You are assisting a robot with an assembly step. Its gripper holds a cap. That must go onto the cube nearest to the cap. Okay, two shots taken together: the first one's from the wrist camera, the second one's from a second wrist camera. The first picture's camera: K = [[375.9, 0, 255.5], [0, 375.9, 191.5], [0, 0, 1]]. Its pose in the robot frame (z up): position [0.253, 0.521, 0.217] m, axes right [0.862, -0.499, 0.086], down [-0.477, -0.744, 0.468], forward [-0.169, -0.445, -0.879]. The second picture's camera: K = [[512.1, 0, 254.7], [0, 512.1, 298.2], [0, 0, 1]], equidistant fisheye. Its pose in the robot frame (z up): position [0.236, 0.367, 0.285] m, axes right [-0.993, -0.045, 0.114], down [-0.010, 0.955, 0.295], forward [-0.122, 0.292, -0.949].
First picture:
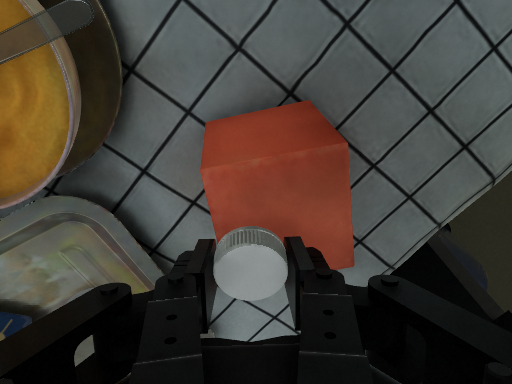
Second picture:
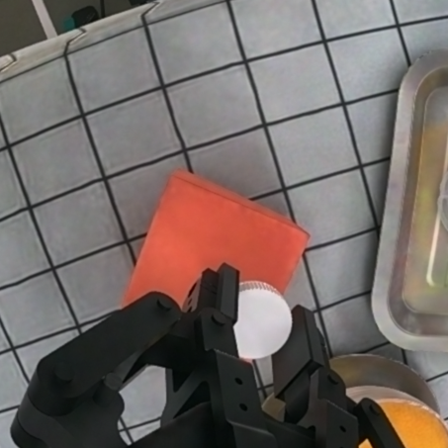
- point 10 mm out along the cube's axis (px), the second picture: (211, 284)
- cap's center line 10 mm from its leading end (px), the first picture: (250, 270)
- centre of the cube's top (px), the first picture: (284, 222)
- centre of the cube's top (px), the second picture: (210, 278)

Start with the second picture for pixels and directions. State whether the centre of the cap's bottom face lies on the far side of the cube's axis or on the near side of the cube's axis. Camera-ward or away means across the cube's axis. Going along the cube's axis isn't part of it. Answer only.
far side
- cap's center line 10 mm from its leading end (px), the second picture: (254, 323)
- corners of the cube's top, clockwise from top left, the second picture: (170, 174), (312, 234), (247, 371), (113, 321)
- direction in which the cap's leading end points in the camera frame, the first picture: [-0.03, -0.48, 0.88]
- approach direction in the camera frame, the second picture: [-0.11, -0.30, 0.95]
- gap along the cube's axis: 23.4 mm

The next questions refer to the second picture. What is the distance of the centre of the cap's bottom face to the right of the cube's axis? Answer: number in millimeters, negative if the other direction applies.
12.8

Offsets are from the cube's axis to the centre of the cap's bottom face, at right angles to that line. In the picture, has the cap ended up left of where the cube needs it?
No
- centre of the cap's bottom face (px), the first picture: (250, 254)
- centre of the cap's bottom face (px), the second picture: (250, 314)
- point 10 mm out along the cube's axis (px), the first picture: (287, 234)
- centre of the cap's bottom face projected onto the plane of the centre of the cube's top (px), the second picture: (244, 297)
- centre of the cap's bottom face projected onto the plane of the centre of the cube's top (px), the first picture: (246, 224)
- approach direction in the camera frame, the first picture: [-0.09, -0.47, 0.88]
